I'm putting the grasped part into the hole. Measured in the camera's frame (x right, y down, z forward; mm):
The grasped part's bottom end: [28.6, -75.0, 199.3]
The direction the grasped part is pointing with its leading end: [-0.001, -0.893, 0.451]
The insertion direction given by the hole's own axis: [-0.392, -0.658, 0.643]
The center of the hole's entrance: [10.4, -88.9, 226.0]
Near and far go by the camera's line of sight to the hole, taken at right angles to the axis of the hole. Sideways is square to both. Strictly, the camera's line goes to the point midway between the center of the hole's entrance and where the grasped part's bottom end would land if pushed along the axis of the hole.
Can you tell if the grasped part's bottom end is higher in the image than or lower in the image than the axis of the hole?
higher
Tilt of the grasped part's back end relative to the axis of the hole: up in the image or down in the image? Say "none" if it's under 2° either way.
down
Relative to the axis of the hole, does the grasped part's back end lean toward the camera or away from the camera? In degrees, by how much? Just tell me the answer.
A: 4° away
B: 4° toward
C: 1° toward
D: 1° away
B
